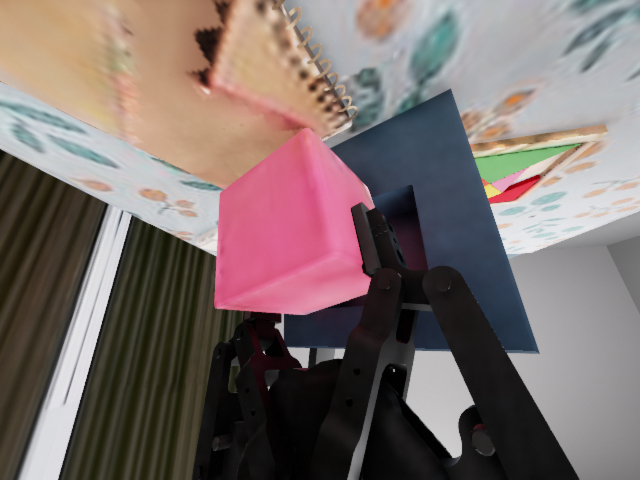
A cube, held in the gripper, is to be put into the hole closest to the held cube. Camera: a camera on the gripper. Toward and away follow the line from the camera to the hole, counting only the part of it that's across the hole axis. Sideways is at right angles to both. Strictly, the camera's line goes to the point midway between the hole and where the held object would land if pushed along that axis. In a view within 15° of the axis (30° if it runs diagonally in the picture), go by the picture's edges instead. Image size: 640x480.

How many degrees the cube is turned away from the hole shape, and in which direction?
12° counterclockwise

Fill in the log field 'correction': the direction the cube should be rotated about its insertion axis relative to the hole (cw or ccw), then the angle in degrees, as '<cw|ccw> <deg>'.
cw 12

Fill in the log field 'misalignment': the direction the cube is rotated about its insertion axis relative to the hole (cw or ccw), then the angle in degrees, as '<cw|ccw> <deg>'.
ccw 12

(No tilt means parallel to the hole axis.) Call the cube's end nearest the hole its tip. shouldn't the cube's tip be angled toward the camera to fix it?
no

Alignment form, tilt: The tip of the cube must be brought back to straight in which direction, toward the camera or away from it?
The tip must be brought back 2° away from the camera.

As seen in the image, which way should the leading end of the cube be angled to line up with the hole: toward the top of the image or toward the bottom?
top

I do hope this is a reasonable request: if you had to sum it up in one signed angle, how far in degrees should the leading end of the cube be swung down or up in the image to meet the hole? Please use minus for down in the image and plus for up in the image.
+2°

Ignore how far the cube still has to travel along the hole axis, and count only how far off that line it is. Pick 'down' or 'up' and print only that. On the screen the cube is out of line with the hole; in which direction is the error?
down

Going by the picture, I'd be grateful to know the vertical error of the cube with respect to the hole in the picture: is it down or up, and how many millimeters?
Down, 10 mm

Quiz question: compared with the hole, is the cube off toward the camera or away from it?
Away from it

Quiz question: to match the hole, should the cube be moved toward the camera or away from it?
Toward it

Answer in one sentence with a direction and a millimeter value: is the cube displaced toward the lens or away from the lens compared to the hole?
It is displaced 17 mm away from the lens.
